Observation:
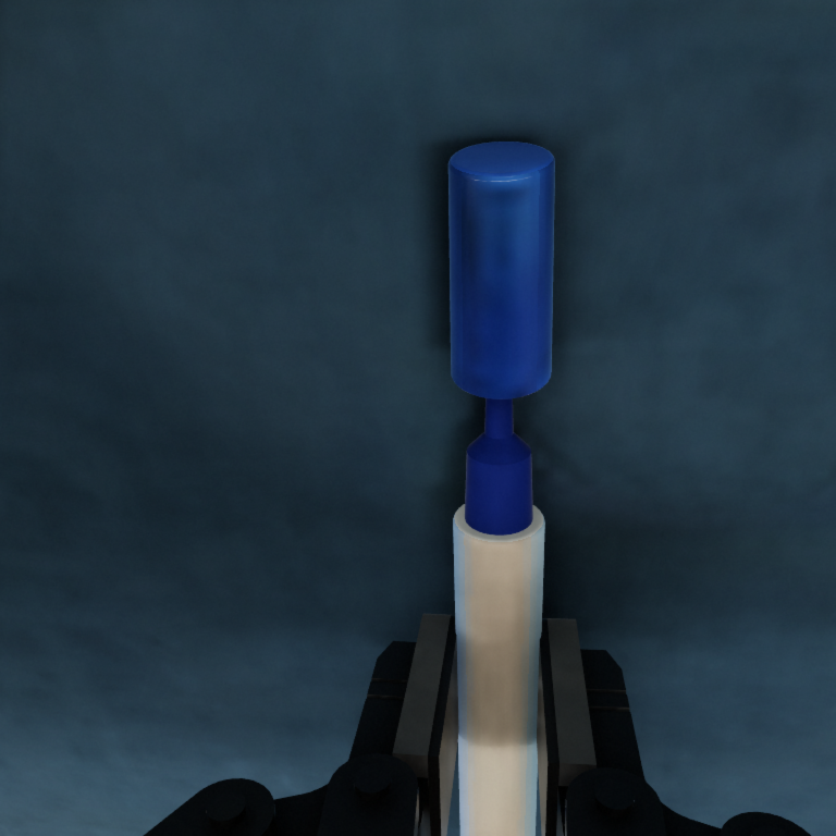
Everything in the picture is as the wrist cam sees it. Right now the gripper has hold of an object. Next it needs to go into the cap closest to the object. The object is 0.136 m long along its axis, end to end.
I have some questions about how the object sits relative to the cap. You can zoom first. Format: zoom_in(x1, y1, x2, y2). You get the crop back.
zoom_in(300, 270, 620, 590)
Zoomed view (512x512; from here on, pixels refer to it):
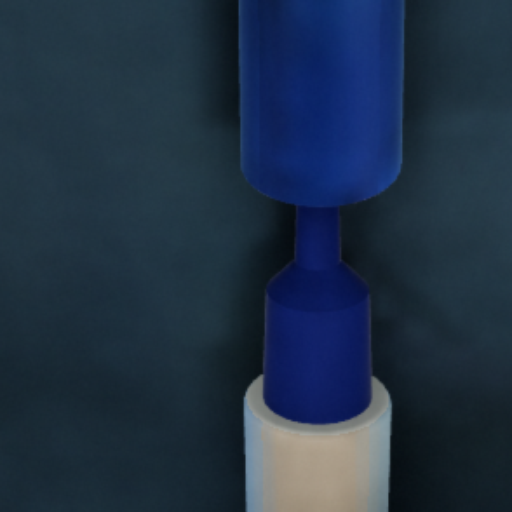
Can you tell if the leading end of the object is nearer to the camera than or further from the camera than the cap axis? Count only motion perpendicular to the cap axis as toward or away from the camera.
Further
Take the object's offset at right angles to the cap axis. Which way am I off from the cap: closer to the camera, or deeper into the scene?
Deeper into the scene.
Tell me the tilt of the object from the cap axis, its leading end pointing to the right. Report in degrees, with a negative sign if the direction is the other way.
0
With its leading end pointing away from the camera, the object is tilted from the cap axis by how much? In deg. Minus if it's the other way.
11
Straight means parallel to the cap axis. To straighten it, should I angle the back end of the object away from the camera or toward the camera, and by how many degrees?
Away from the camera, 11 degrees
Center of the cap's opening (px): (320, 162)
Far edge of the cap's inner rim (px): (320, 123)
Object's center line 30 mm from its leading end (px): (316, 461)
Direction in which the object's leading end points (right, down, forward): [-0.04, -0.91, -0.41]
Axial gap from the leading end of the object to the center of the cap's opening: 6.1 mm
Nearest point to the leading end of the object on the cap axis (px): (320, 218)
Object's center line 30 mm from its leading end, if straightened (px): (317, 425)
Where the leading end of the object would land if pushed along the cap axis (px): (317, 138)
